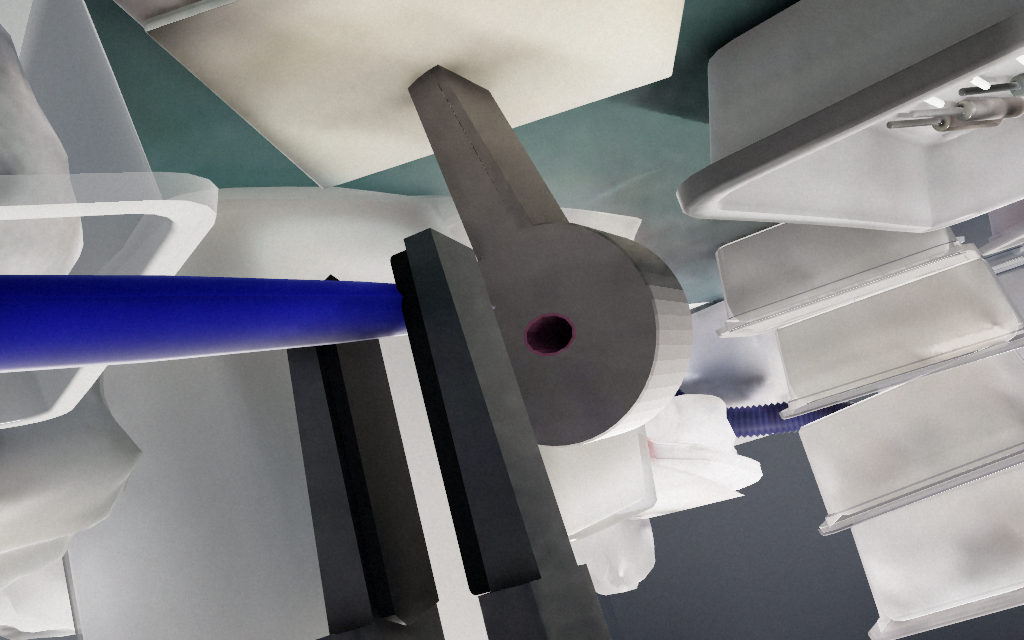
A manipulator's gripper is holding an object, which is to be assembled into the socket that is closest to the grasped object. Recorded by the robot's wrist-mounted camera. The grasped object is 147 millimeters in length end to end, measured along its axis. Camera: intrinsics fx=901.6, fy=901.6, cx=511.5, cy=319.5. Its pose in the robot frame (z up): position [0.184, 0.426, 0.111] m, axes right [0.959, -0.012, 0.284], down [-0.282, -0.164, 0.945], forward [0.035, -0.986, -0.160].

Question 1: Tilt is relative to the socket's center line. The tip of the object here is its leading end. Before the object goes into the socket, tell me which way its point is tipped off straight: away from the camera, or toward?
Away
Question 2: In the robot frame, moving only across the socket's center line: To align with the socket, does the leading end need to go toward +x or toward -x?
-x
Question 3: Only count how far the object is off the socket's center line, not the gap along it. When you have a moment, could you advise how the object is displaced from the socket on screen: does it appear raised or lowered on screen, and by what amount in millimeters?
Raised, 4.9 mm
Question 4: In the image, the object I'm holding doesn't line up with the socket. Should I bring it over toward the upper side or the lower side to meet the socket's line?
lower
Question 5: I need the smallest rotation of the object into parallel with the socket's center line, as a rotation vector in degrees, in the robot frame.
[-4, -2, 6]
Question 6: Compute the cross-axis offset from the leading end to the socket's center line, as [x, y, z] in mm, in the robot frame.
[-1.5, -0.8, 4.6]
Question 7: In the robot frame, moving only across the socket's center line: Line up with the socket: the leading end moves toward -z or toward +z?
+z
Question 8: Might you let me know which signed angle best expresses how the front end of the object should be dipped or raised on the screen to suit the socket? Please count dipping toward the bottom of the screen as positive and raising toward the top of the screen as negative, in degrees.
+2.2°
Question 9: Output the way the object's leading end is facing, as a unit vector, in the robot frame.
[0.36, -0.93, -0.08]
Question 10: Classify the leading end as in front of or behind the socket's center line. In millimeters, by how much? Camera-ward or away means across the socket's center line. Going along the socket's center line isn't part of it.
0.0 mm
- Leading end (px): (493, 307)
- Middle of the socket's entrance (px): (549, 334)
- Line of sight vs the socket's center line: 24.5 degrees
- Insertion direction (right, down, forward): [0.45, 0.02, 0.89]
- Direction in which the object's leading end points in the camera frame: [0.33, -0.03, 0.94]
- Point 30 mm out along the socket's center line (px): (479, 334)
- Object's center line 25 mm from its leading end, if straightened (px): (419, 303)
